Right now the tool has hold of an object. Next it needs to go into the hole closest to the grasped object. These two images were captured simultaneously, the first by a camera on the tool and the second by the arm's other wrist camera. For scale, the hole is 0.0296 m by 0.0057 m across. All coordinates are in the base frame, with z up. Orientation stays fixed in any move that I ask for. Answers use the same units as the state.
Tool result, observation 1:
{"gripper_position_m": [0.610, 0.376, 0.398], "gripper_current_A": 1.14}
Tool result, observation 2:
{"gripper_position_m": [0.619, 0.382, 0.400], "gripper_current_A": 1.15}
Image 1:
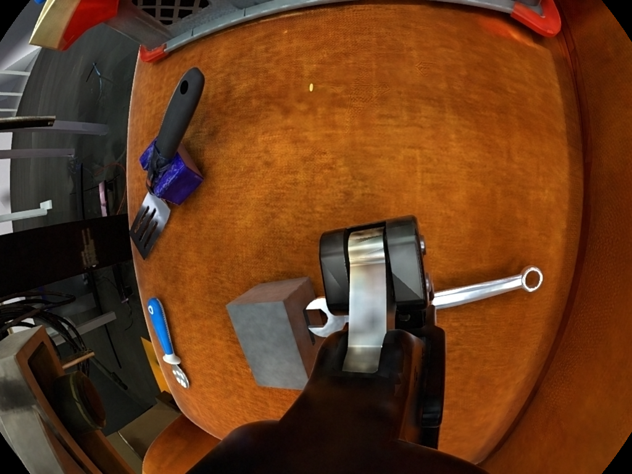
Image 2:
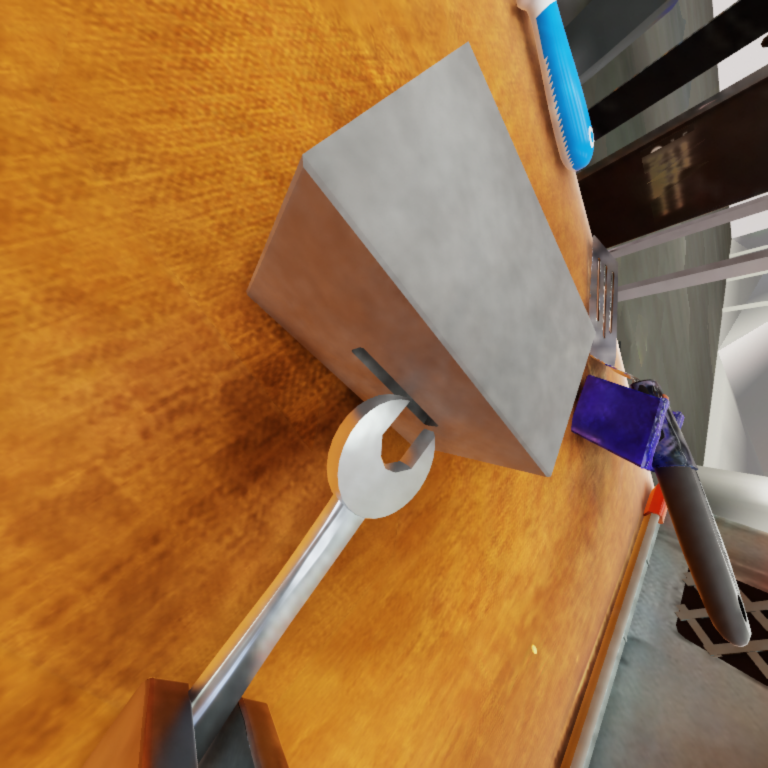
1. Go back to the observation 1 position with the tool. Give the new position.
[0.610, 0.376, 0.398]
